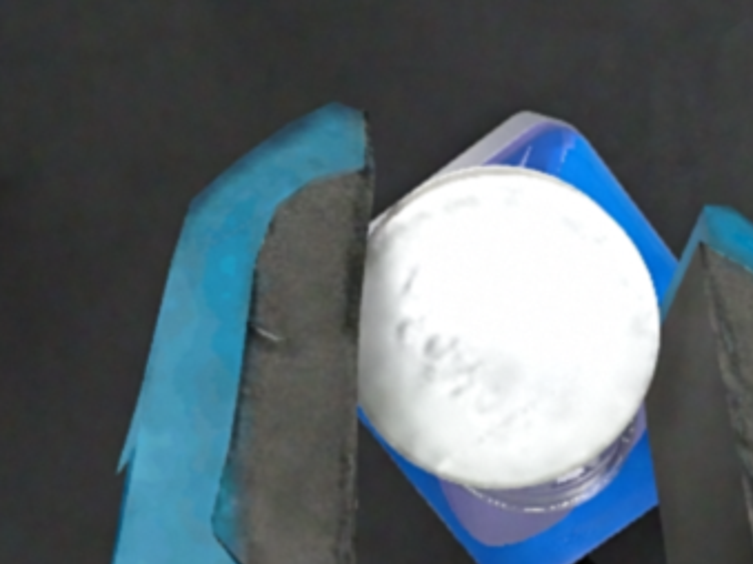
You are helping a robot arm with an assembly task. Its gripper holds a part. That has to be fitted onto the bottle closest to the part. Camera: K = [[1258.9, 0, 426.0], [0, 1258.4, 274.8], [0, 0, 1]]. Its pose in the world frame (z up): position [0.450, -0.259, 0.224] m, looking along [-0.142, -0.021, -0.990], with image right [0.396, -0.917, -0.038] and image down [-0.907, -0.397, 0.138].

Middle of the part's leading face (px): (494, 311)
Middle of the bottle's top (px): (530, 414)
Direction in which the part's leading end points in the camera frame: [0.03, -0.10, 0.99]
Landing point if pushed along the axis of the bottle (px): (492, 289)
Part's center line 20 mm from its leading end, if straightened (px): (497, 338)
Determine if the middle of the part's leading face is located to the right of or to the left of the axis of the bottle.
Left
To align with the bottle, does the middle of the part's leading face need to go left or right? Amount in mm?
Right, 6.0 mm
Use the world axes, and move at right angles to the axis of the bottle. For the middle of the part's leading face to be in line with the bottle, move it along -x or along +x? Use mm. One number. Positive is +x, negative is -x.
-15.9
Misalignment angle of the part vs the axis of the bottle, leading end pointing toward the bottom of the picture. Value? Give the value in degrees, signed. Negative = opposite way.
2
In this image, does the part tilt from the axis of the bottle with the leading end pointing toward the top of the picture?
No
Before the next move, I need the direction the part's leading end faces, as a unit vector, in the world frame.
[-0.04, -0.01, -1.00]
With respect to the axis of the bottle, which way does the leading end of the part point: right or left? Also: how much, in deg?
0°
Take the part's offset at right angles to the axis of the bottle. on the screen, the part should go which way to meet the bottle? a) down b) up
a
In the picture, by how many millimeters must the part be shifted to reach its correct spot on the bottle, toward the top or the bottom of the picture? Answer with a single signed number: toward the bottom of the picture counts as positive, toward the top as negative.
+19.9 mm
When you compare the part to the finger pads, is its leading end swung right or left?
Right
